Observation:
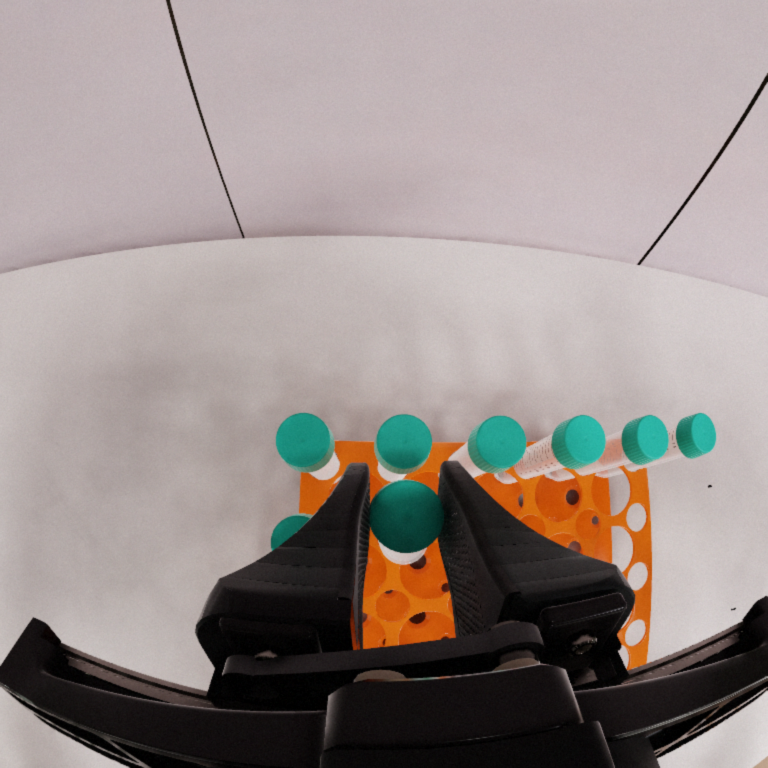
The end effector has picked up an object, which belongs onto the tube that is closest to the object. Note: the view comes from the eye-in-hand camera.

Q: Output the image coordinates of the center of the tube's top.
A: [403, 541]
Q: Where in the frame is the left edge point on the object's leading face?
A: [368, 515]
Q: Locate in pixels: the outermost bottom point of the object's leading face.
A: [405, 551]
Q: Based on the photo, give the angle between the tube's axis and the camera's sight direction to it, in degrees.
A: 6°
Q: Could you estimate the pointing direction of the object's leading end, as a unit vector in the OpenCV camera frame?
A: [0.00, 0.30, 0.95]
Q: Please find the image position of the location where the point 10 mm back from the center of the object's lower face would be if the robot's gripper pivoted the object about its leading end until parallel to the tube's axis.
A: [408, 515]
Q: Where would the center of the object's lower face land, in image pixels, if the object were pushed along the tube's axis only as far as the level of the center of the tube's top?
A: [399, 516]
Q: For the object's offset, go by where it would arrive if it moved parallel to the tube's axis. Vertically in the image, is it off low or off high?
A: High
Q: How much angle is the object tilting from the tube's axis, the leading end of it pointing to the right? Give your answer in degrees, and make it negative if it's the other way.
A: 2
